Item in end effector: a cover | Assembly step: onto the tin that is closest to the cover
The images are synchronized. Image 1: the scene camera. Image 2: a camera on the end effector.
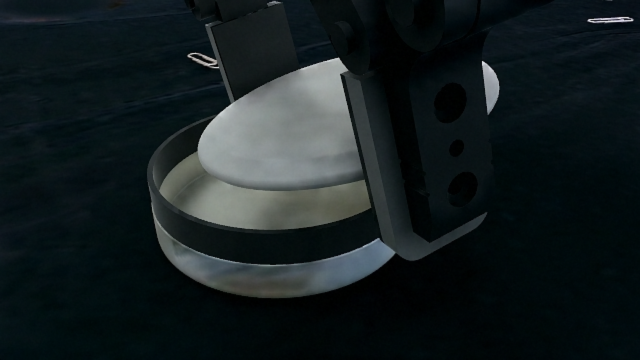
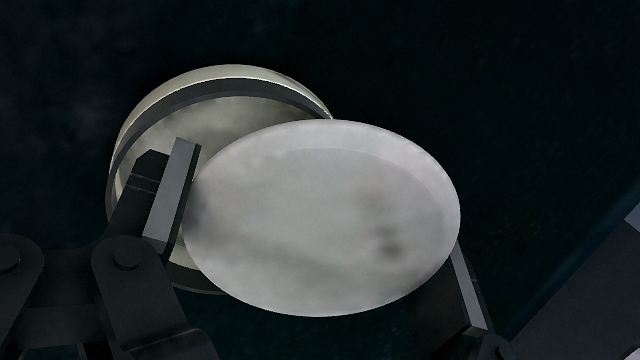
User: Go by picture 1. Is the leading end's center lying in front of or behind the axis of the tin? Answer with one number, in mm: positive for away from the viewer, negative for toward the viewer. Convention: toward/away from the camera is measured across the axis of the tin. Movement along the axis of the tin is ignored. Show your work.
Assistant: Picture 1: leading end at x=343, y=112, tin at x=281, y=156
Picture 2: leading end at x=321, y=232, tin at x=240, y=206
Let g be the gap along the axis, d the offset away from picture 1's camera, and s the offset to the right in picture 1
s ≈ 16.6 mm
In picture 1 it looks 9.9 mm out along the axis: 0.88 g + 0.47 d - 0.03 s = 9.9
In picture 2 it looks 10.3 mm out along the axis: 0.6 g - 0.64 d - 0.48 s = 10.3
Solving: g = 18.0 mm, d = -11.6 mm
Final answer: -11.6
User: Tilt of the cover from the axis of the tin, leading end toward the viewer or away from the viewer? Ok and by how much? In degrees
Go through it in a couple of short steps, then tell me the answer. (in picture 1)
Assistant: Leading end at x=343, y=112
10 mm back along its center line: x=334, y=74
If it were straight, that would be at x=344, y=74
The difference has a component of 0.7 px away from the viewer
At about 1.5 px/mm, that's 0.7 / 1.5 = 0.5 mm
Its tail end leans asin(0.5 / 10) = 3° that way, so its leading end points toward the viewer
Final answer: 3 deg toward
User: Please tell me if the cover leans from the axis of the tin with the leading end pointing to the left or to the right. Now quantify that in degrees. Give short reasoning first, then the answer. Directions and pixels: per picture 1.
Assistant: Leading end at x=343, y=112
10 mm back along its center line: x=334, y=74
If it were straight, that would be at x=344, y=74
The difference has a component of 9.8 px to the left
At about 4.2 px/mm, that's 9.8 / 4.2 = 2.3 mm
Its tail end leans asin(2.3 / 10) = 13° that way, so its leading end points to the right
Final answer: 13 deg right
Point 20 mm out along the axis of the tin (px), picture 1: x=278, y=89
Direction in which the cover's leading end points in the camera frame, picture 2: [-0.02, -0.65, 0.76]
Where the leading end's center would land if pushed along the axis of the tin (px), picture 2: x=307, y=193
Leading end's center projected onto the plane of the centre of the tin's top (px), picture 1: x=343, y=176
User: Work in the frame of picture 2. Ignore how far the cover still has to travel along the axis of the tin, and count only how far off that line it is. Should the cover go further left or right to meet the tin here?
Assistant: left
